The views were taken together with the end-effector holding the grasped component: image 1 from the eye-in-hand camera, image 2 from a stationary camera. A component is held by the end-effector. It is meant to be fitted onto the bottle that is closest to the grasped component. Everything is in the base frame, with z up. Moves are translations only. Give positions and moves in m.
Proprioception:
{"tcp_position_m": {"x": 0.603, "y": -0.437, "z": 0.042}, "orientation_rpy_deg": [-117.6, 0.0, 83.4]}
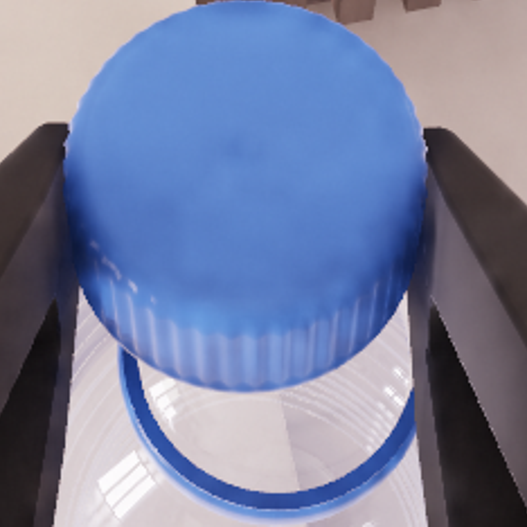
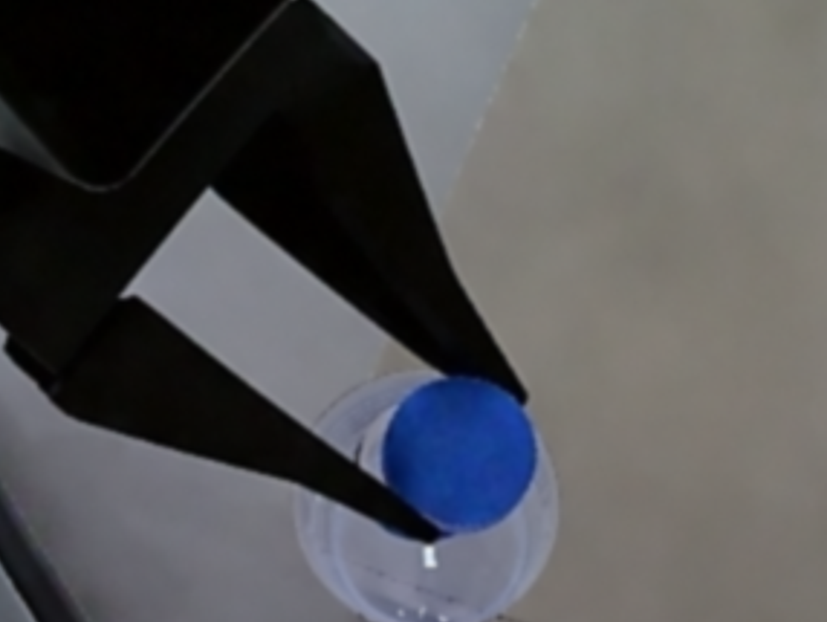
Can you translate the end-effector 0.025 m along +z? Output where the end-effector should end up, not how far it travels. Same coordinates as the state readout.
{"x": 0.603, "y": -0.437, "z": 0.067}
